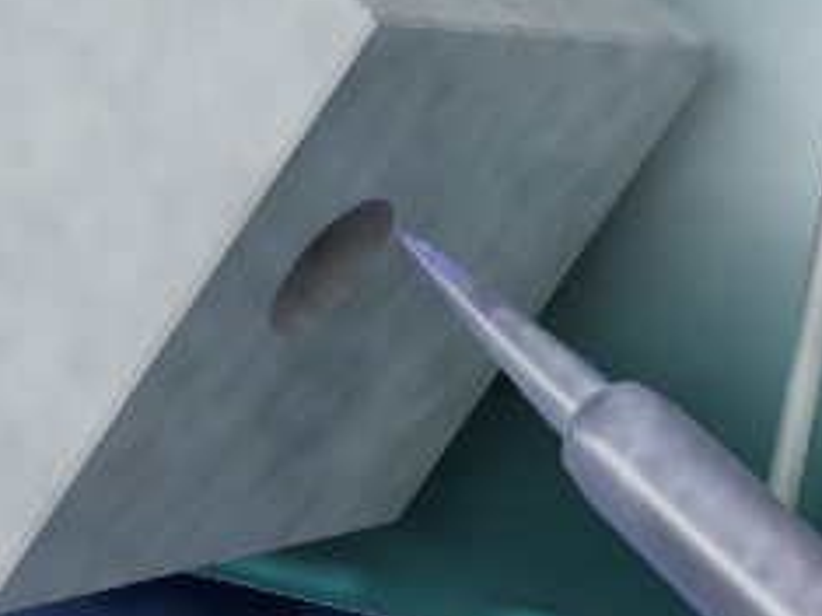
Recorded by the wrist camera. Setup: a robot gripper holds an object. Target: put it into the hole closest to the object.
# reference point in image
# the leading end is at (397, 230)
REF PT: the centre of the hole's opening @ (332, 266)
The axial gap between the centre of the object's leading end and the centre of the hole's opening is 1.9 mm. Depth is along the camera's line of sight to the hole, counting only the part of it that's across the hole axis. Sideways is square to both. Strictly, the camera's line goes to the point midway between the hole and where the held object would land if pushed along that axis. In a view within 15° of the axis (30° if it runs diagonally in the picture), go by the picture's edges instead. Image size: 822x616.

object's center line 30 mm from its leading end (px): (686, 503)
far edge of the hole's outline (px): (356, 286)
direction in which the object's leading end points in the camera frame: [-0.67, -0.48, 0.57]
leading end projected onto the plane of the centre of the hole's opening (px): (378, 213)
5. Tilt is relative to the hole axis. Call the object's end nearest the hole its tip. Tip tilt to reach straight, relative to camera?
12° toward the camera.
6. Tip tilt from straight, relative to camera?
12° away from the camera.
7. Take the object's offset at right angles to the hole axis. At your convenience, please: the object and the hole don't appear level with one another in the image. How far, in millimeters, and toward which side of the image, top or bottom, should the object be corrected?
Toward the bottom, 4.7 mm
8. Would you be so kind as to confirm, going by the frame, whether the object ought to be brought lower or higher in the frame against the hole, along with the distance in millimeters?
Lower, 4.7 mm
